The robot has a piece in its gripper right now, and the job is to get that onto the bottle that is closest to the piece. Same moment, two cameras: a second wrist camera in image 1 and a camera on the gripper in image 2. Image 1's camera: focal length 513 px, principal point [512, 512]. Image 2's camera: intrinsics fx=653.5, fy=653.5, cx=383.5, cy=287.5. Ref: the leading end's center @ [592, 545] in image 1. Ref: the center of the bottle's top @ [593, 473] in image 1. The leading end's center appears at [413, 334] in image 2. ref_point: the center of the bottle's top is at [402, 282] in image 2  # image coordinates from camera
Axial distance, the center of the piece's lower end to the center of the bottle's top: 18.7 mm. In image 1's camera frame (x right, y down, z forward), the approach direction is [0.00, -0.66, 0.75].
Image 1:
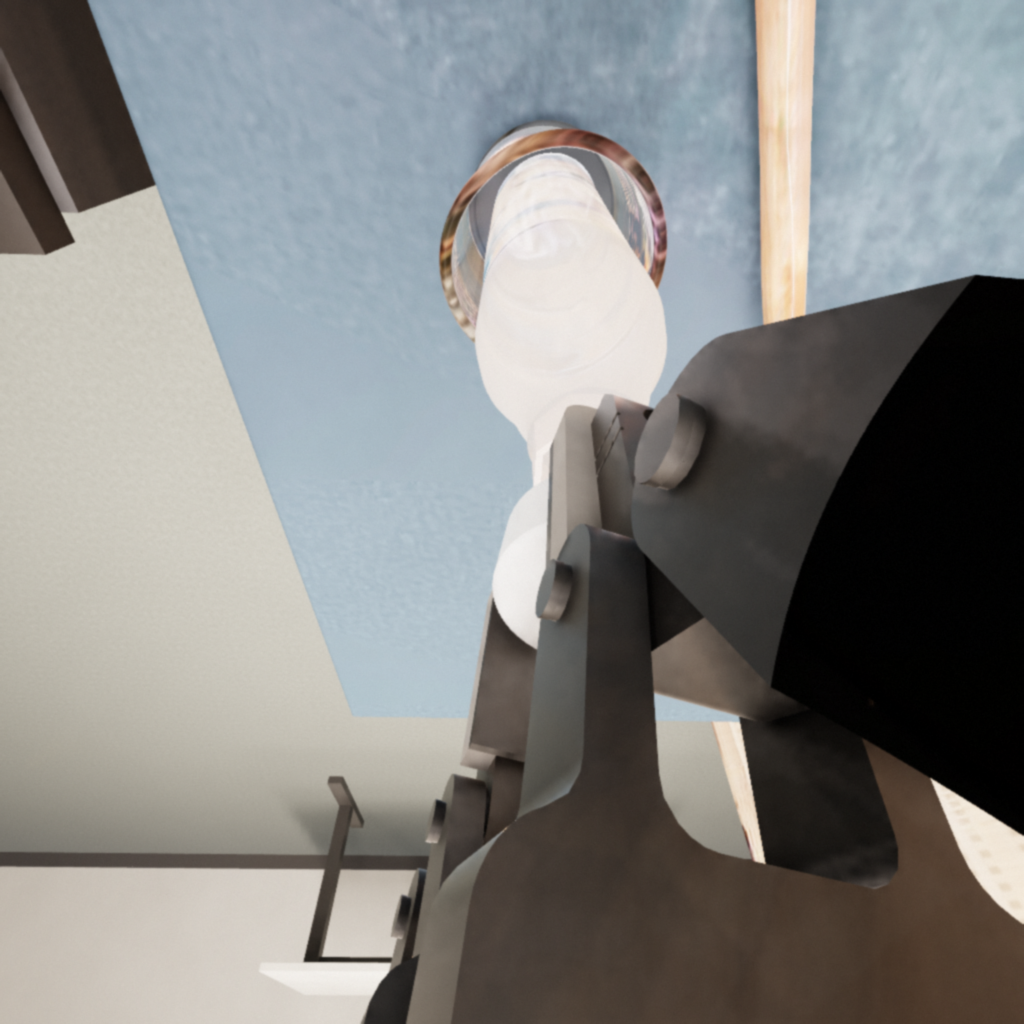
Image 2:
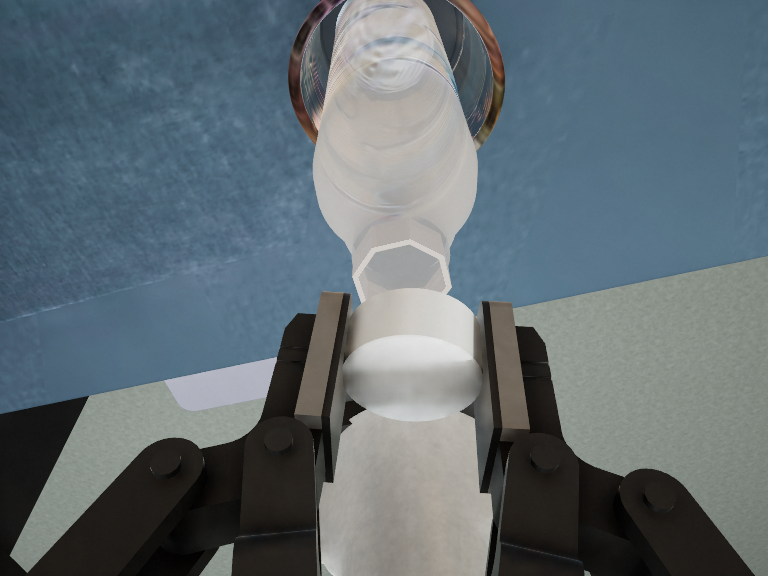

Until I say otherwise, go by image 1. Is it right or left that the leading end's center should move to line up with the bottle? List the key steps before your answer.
Leading end at [592, 545], bottle at [593, 473]
Gap along the axis ≈ 18.7 mm
Pushed straight on, it lands at [581, 478]
Its miss has a component of 12.3 px left
Scale that way ≈ 5.08 px/mm
Offset = 12.3 / 5.08 = 2.4 mm
So: Right
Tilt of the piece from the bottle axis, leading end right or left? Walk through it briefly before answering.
Leading end at [592, 545]
10 mm back along its center line: [591, 584]
If it were straight, that would be at [599, 590]
The difference has a component of 7.4 px left
At about 6.41 px/mm, that's 7.4 / 6.41 = 1.2 mm
Its back end leans asin(1.2 / 10) = 7° that way, so its leading end points right
So: Right
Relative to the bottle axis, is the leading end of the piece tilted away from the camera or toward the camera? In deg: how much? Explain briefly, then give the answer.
If it were straight, the piece would be seen about 46° from end-on
It's seen about 38° from end-on
Its back end leans 46 - 38 = 8° toward the camera, so its leading end points away from the camera
So: Away, 8°
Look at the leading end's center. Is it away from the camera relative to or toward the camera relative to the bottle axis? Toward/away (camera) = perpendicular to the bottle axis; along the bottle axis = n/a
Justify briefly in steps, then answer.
Image 1: leading end at [592, 545], bottle at [593, 473]
Image 2: leading end at [413, 334], bottle at [402, 282]
Let g be the gap along the axis, d the offset away from image 1's camera, and s the offset to the right in image 1
s ≈ -2.4 mm
In image 1 it looks 12.2 mm out along the axis: 0.62 g + 0.79 d + 0.01 s = 12.2
In image 2 it looks 12.2 mm out along the axis: 0.57 g - 0.35 d - 0.74 s = 12.2
Solving: g = 18.8 mm, d = 0.8 mm
So: Away
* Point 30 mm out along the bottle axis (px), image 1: [616, 591]
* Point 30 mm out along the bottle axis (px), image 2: [407, 362]
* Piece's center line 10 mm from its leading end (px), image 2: [412, 369]
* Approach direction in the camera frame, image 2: [-0.01, -0.57, 0.82]
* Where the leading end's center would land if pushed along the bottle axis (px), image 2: [409, 287]
